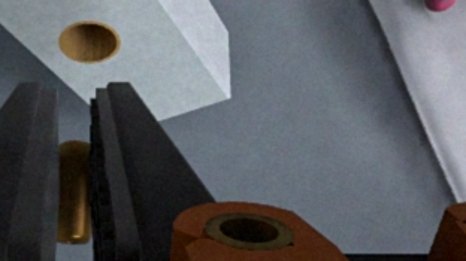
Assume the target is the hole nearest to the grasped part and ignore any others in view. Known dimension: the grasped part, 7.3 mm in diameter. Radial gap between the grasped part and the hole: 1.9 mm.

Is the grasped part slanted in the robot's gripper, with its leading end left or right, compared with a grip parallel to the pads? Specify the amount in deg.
Right, 3 deg
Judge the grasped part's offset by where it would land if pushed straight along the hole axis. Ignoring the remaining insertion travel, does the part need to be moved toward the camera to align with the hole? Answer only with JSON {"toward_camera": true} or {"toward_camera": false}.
{"toward_camera": true}
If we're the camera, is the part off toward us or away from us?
away from us
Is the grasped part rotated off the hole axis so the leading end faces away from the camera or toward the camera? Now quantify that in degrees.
Toward, 14 deg
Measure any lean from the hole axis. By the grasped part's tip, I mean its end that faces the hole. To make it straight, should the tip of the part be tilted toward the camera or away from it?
The tip should be tilted 14° away from the camera.
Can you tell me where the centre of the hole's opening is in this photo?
[89, 43]
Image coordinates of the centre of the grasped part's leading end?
[76, 144]
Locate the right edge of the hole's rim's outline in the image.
[117, 44]
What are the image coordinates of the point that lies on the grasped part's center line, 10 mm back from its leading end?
[74, 194]
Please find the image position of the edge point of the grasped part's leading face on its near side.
[76, 138]
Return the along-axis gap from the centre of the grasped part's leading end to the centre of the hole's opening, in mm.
21.5 mm
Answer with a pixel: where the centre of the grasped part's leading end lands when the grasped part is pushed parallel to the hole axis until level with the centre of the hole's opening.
[80, 52]
